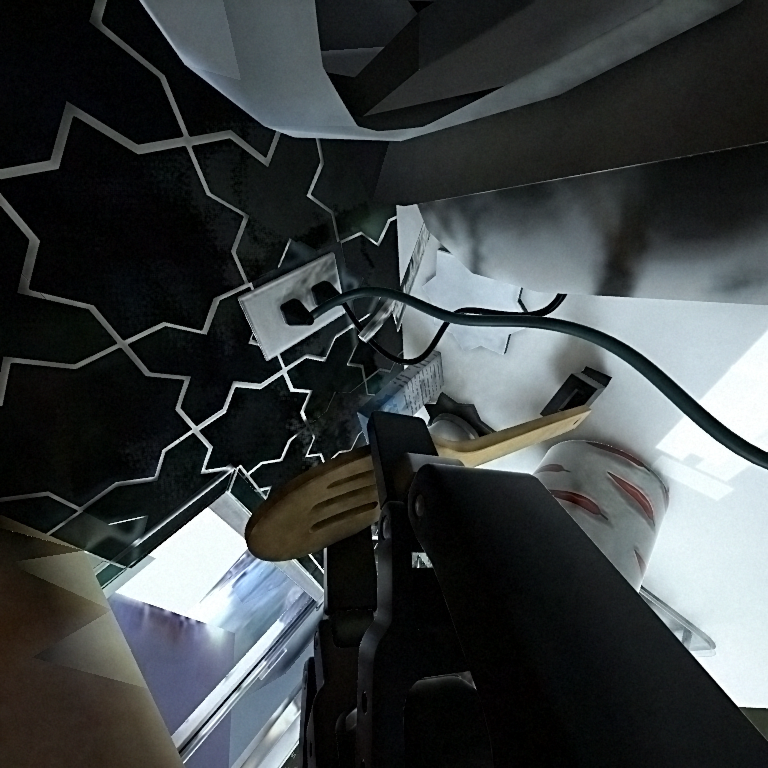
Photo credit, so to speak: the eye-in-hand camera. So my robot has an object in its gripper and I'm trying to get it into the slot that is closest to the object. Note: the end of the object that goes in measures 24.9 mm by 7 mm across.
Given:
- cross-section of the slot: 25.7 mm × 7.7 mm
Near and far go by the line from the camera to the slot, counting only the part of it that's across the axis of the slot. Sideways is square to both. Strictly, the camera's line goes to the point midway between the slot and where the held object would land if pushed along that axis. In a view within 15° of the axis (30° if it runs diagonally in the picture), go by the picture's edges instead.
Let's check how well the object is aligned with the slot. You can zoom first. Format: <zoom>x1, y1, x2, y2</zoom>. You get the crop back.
<zoom>540, 350, 640, 450</zoom>
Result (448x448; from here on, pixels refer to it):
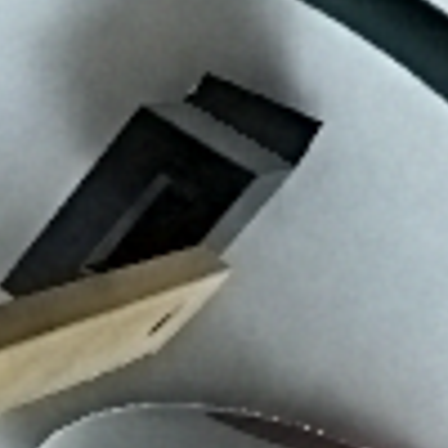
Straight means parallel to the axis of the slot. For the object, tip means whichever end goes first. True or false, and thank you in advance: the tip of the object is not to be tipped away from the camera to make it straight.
False
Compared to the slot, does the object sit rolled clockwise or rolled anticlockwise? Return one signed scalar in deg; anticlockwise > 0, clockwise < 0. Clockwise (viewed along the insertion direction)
-2
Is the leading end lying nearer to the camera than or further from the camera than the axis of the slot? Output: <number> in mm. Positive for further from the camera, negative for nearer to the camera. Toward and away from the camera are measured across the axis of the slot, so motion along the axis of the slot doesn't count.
-4
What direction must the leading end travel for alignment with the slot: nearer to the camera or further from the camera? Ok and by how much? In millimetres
4 mm further
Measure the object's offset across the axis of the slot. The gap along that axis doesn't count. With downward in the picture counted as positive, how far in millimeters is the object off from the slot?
+16 mm
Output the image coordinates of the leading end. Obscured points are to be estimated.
(185, 297)
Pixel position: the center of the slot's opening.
(138, 230)
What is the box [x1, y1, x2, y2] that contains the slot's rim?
[85, 172, 194, 287]
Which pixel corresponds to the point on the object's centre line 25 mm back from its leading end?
(140, 313)
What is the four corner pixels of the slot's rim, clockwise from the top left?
(160, 172), (194, 194), (116, 287), (85, 265)
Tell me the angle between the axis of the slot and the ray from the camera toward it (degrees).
16
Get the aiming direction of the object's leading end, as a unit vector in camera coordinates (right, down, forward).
[0.76, -0.06, 0.65]
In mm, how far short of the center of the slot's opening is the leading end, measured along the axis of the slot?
Hard to tell from this far: about 0 to 31 mm. A closer look would help.
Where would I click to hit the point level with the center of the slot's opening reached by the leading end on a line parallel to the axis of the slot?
(190, 295)
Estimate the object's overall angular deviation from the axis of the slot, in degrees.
3
